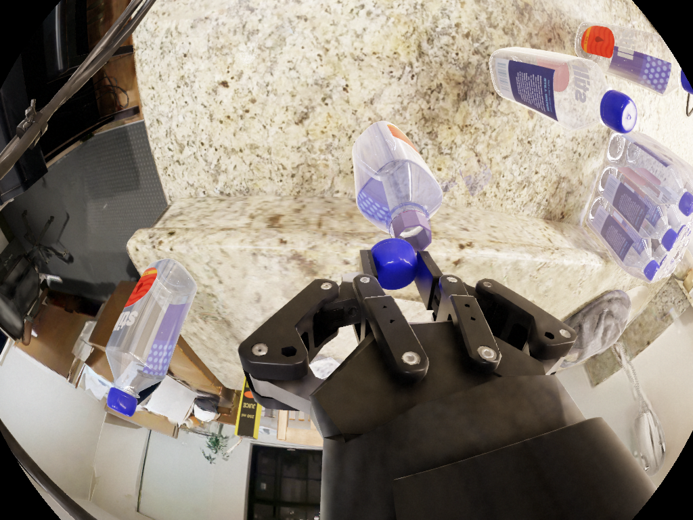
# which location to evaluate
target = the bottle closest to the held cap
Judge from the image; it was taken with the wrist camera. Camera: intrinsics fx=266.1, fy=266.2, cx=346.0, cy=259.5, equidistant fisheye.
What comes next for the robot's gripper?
Shift the held cap 17.3 mm right and 3.6 mm to the near side. Then push it straight on.
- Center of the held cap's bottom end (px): (391, 254)
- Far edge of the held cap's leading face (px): (395, 270)
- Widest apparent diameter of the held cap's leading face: 46 px
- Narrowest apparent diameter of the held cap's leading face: 33 px
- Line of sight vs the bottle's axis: 42°
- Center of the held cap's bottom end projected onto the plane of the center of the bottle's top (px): (390, 249)
